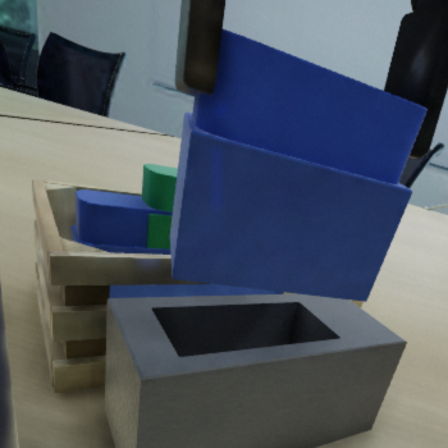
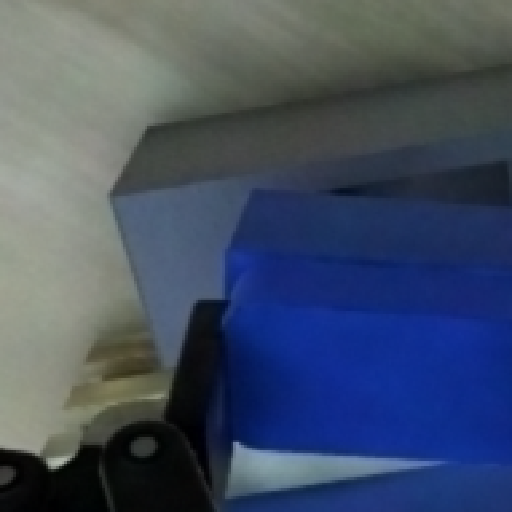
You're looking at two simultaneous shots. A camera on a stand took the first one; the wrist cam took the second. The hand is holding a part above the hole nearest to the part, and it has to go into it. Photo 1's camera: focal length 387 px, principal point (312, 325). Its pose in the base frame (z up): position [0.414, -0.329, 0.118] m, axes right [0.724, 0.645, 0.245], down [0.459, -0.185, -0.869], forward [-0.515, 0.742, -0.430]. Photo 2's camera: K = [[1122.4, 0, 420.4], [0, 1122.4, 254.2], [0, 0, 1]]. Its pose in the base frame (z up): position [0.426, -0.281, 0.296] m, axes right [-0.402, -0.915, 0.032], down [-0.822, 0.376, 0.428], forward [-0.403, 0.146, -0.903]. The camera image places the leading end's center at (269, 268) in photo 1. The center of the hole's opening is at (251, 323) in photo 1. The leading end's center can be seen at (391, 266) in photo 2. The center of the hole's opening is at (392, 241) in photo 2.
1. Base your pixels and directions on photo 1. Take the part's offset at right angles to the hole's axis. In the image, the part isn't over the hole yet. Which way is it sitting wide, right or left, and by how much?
Right, 2.2 mm
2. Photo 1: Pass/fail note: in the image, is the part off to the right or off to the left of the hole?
Off to the right
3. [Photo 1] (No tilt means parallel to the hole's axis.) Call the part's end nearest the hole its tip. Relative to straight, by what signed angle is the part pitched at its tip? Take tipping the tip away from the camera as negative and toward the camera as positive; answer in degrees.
-4°
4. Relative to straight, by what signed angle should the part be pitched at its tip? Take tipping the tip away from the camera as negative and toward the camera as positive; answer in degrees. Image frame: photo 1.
+4°
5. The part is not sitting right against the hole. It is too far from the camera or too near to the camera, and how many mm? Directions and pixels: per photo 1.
Too near to the camera, by 4.8 mm.
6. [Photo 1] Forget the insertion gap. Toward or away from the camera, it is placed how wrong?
Too much toward the camera
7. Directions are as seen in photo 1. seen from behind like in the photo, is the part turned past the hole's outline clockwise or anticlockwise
clockwise
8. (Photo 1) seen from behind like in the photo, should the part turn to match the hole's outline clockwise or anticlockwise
anticlockwise
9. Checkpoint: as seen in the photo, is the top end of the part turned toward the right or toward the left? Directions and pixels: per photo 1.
right
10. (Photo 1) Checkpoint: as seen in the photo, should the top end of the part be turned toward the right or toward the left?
left
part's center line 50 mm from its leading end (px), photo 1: (312, 105)
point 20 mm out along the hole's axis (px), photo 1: (261, 274)
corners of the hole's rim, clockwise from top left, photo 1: (150, 307), (299, 302), (341, 338), (179, 357)
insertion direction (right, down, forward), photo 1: [-0.25, 0.87, 0.43]
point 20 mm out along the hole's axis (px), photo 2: (392, 279)
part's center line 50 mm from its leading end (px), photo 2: (390, 366)
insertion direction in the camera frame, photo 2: [-0.03, -0.43, 0.90]
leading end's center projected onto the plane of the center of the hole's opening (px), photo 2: (390, 221)
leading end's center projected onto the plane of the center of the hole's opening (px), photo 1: (256, 331)
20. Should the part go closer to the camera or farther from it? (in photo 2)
Farther
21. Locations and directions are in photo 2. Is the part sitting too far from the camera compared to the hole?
No
